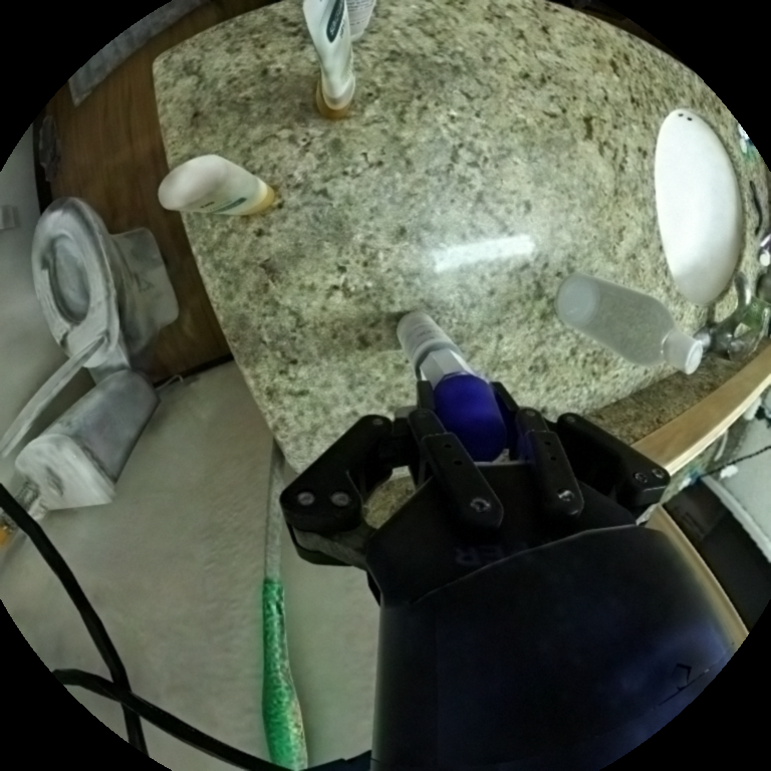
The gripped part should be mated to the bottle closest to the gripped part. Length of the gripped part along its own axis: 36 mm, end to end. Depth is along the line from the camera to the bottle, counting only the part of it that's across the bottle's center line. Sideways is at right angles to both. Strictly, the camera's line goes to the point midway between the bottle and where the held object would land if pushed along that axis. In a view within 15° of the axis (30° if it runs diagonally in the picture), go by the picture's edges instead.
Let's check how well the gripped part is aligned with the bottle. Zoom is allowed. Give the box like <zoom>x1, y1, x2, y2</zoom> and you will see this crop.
<zoom>360, 330, 510, 480</zoom>
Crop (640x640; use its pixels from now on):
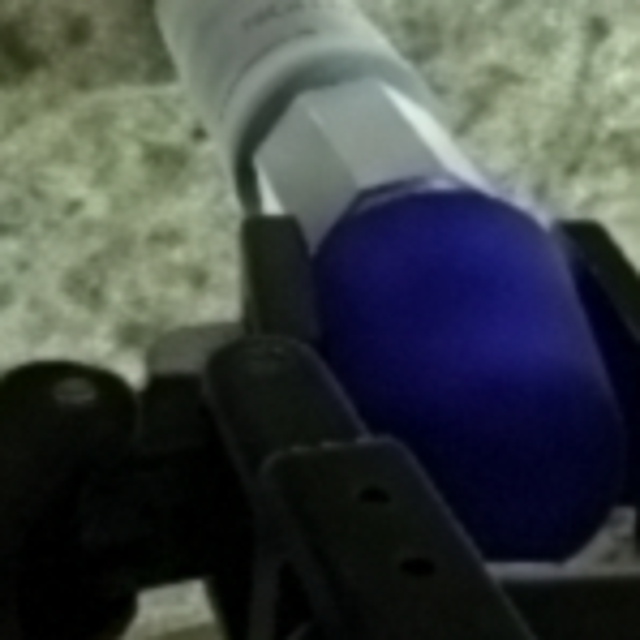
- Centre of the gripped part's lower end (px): (431, 311)
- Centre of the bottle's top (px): (412, 271)
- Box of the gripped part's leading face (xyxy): [289, 189, 568, 417]
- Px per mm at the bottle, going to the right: 7.4
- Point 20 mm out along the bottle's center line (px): (464, 352)
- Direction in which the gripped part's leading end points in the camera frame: [0.05, -0.56, 0.83]
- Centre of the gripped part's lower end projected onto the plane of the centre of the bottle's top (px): (401, 264)
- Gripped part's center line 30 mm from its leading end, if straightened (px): (520, 455)

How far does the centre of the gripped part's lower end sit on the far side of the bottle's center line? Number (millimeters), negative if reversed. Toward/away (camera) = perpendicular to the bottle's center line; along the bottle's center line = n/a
-2

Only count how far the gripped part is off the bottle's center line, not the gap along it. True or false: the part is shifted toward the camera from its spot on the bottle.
True

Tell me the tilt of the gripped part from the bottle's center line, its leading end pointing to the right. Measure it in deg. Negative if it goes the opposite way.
11

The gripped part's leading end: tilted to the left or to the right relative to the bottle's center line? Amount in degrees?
Right, 11 degrees
